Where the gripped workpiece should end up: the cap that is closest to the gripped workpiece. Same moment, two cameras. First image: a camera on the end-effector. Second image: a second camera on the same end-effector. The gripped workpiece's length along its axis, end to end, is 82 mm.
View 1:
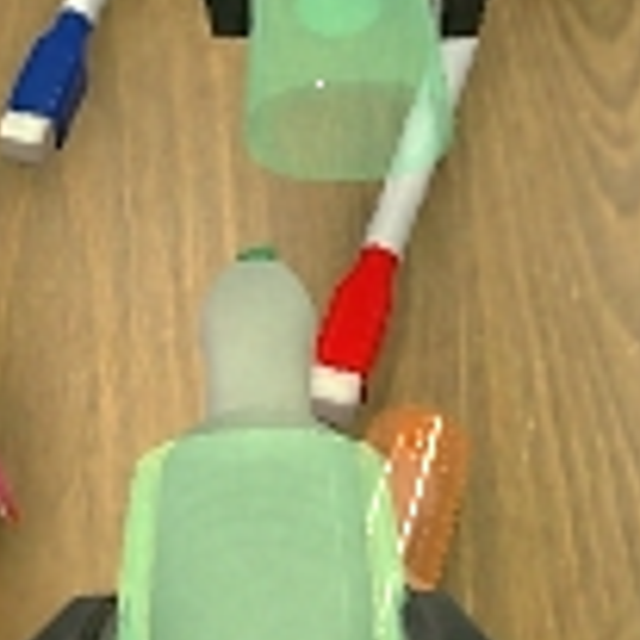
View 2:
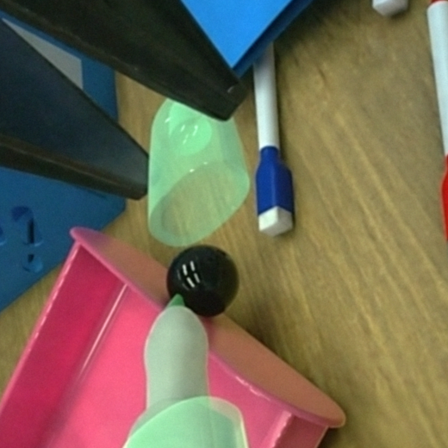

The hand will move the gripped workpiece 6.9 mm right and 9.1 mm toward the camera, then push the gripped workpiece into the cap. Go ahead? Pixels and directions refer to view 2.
Yes. It's already straight, so go ahead.
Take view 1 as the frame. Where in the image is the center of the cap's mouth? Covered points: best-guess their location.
(349, 133)
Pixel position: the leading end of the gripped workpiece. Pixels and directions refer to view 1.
(256, 247)
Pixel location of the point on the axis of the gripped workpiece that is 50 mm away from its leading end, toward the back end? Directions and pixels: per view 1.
(261, 615)
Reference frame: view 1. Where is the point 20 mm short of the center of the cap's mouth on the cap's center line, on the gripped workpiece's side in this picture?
(358, 251)
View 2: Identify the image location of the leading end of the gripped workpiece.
(173, 299)
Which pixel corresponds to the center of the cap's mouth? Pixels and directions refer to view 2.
(198, 205)
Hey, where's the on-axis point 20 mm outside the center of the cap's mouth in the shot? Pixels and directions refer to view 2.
(206, 272)
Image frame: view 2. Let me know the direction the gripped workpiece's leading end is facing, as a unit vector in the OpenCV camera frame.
[-0.05, -0.71, 0.70]
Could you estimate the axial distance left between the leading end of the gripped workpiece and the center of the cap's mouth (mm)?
17.6 mm
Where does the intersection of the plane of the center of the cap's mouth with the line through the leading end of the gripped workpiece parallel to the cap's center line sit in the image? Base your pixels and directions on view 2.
(169, 241)
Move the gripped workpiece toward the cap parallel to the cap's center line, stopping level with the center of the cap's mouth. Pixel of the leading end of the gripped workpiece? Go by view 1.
(254, 145)
